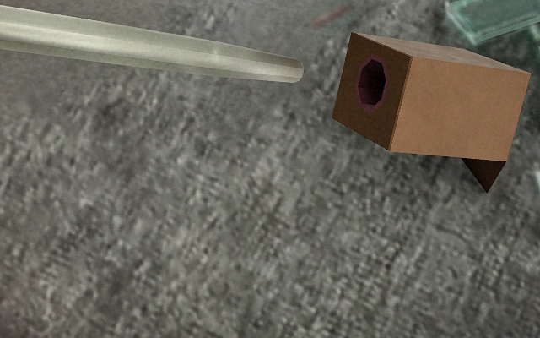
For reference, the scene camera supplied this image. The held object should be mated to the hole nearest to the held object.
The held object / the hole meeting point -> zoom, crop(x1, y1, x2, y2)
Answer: crop(180, 0, 440, 260)
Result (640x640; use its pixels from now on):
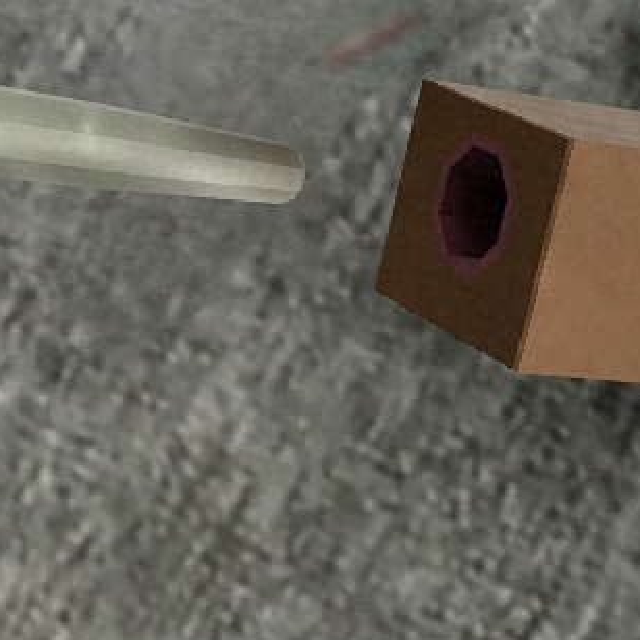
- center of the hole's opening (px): [472, 205]
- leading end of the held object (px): [293, 175]
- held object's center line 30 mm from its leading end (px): [71, 141]
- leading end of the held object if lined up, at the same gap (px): [282, 182]
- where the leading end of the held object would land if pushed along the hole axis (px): [484, 199]
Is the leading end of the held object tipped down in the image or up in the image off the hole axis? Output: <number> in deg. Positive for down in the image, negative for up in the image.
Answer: +1
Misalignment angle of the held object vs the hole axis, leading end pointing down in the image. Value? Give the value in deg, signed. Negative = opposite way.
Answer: +1
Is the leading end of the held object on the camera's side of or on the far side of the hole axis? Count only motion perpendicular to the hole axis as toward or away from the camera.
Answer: camera's side
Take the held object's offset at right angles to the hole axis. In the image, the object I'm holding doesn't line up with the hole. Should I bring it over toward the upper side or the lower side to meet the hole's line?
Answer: lower
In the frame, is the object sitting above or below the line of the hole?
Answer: Above
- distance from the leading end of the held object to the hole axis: 2.7 mm
